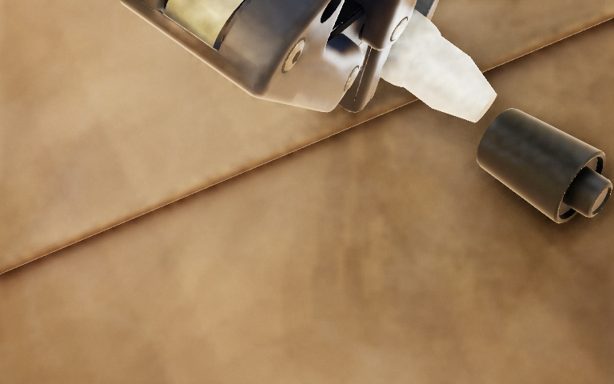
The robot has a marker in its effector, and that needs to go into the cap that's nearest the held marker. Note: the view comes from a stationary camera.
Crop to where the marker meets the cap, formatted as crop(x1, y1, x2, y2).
crop(360, 0, 570, 210)
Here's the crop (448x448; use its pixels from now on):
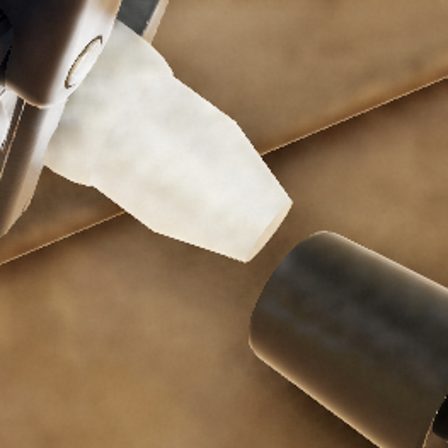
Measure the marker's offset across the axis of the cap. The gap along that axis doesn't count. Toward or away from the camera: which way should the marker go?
Away from the camera
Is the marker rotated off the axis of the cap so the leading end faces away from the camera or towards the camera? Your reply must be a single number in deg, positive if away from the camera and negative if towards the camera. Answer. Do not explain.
16.8
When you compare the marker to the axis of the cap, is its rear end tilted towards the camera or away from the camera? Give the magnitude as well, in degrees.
16.8° towards
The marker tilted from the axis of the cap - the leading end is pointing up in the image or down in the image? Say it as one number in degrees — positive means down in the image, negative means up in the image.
5.2
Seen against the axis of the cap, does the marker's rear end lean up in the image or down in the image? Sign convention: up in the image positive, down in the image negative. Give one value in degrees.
5.2
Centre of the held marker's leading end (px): (268, 231)
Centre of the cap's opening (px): (294, 293)
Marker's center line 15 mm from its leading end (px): (157, 149)
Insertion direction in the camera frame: [0.70, 0.51, -0.49]
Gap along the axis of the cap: 5 mm
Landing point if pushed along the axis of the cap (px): (306, 254)
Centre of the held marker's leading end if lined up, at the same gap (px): (257, 271)
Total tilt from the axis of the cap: 17.5°
